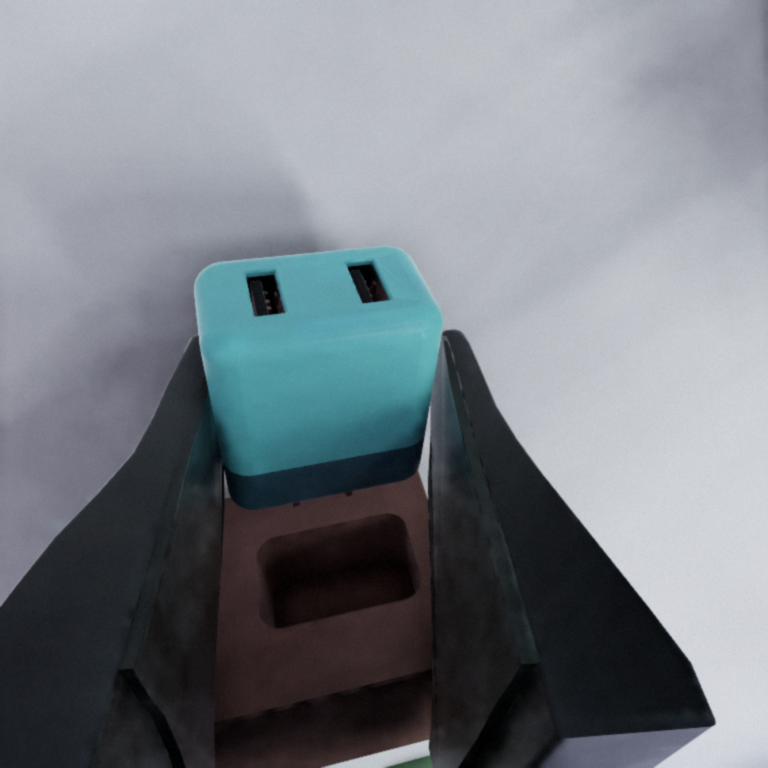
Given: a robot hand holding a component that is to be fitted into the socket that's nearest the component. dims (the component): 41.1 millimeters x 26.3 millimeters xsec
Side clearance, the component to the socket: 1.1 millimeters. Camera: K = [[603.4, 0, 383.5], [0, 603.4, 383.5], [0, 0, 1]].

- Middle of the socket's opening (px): (336, 566)
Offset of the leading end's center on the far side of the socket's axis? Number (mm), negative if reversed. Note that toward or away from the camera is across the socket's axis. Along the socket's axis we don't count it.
+0.1
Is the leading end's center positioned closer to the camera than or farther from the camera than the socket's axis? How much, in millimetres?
Farther, 0.1 mm
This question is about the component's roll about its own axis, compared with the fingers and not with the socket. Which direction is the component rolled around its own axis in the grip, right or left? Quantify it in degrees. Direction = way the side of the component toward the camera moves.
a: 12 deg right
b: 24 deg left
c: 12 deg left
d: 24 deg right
a
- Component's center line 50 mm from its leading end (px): (318, 335)
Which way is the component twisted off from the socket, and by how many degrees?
Counterclockwise, 4°
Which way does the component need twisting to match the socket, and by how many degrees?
Clockwise, 4°
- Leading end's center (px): (321, 494)
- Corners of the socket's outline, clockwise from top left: (255, 541), (401, 509), (426, 594), (260, 632)
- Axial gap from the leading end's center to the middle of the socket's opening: 30.2 mm
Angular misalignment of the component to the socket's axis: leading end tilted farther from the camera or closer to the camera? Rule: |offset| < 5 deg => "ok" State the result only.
Farther
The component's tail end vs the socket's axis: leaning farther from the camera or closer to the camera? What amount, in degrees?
Closer, 6 deg
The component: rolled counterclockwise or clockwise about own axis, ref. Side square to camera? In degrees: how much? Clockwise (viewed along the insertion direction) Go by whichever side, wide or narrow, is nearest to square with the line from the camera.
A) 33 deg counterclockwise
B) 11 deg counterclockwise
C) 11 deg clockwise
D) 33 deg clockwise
B
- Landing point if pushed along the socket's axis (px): (336, 565)
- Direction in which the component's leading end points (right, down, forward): [-0.06, 0.71, 0.70]
